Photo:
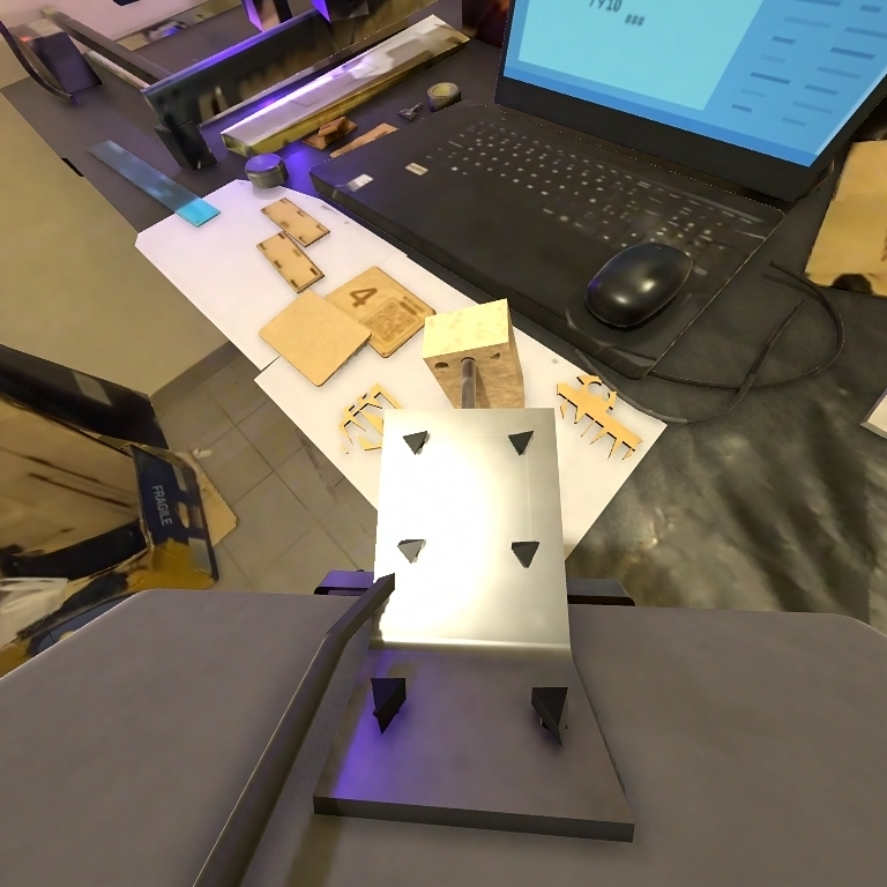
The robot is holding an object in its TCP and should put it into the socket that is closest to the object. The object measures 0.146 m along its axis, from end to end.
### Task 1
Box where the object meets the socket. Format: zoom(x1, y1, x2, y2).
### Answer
zoom(410, 330, 530, 450)
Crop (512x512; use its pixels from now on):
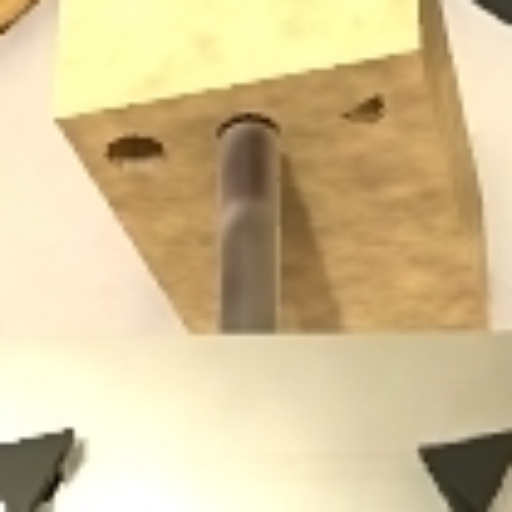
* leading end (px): (248, 141)
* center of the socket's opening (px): (249, 134)
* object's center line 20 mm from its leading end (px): (248, 253)
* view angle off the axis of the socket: 52.9°
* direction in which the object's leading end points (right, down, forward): [0.04, -0.86, 0.51]
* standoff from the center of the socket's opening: 0.27 cm
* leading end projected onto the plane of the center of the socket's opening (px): (248, 125)
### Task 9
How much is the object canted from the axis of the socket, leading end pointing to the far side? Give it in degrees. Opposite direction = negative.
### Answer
7.4
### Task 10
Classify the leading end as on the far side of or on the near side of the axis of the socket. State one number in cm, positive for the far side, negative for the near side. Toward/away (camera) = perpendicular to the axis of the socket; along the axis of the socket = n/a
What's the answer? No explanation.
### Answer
-0.19
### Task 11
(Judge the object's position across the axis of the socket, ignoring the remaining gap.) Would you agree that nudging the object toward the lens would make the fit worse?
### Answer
Yes
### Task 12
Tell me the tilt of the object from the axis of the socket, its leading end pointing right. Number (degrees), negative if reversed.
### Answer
-0.7
